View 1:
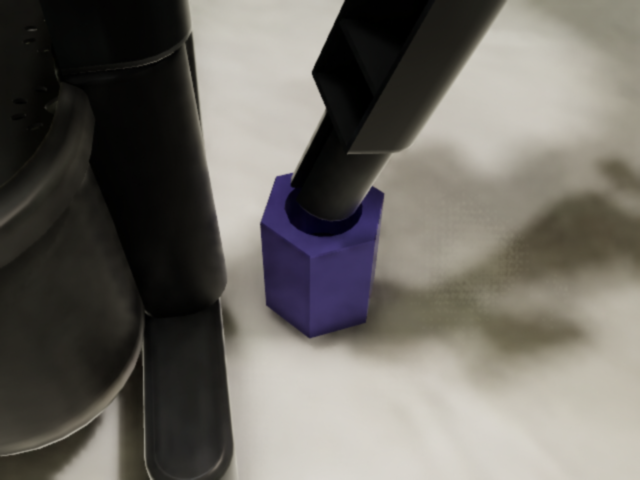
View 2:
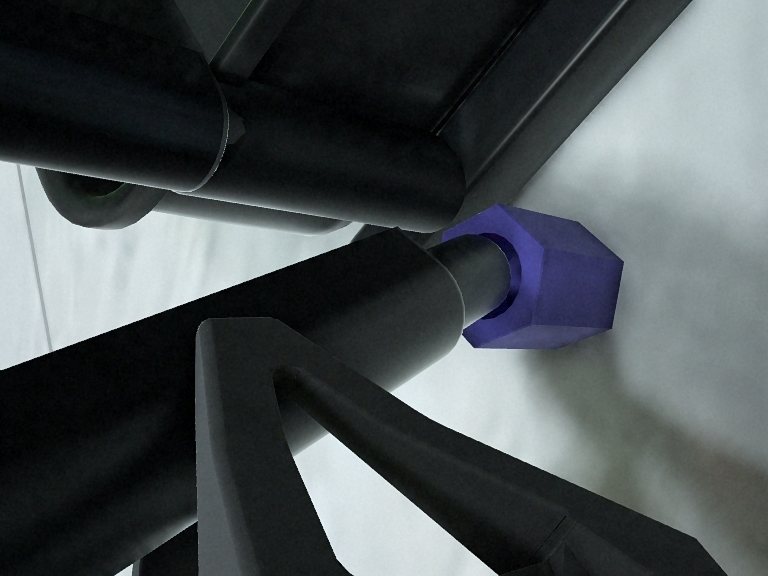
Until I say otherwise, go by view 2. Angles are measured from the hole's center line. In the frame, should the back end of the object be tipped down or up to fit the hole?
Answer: up

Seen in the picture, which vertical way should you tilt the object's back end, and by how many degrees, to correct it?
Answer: Up, 17°

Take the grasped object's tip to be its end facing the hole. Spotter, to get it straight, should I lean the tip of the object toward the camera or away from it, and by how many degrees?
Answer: Toward the camera, 12°

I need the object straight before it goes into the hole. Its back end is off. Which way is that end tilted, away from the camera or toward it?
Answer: Toward the camera.

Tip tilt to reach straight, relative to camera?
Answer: 12° toward the camera.
